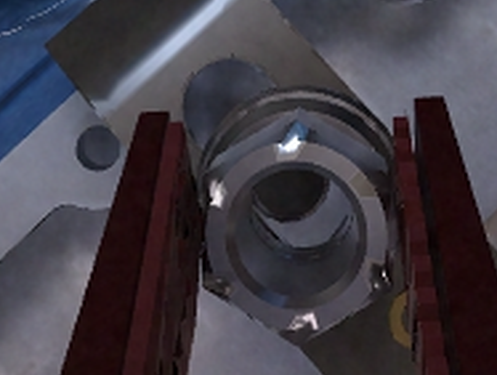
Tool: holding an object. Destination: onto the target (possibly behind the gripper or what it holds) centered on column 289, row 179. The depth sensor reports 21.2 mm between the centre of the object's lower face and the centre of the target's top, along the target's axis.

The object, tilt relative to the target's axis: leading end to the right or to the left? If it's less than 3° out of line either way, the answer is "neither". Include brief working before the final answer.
Leading end at (302,194)
20 mm back along its center line: (297,225)
If it were straight, that would be at (317,213)
The difference has a component of 20.4 px to the left
At about 7.8 px/mm, that's 20.4 / 7.8 = 2.6 mm
Its tail end leans asin(2.6 / 20) = 7° that way, so its leading end points to the right
So: Right
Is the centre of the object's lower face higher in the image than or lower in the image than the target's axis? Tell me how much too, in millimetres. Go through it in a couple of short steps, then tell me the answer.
Leading end at (302,194), target at (289,179)
Gap along the axis ≈ 21.2 mm
Pushed straight on, it lands at (289,178)
Its miss has a component of 0.8 px toward the top of the picture
Scale that way ≈ 6.1 px/mm
Offset = 0.8 / 6.1 = 0.1 mm
So: Higher, 0.1 mm
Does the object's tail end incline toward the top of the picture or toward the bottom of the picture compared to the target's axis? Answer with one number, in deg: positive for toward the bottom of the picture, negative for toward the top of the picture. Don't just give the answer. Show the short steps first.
Leading end at (302,194)
20 mm back along its center line: (297,225)
If it were straight, that would be at (317,213)
The difference has a component of 12.1 px toward the bottom of the picture
At about 8.25 px/mm, that's 12.1 / 8.25 = 1.5 mm
Its tail end leans asin(1.5 / 20) = 4° that way, so its leading end points toward the top of the picture
So: 4
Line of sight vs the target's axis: 8°
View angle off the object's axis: 11°
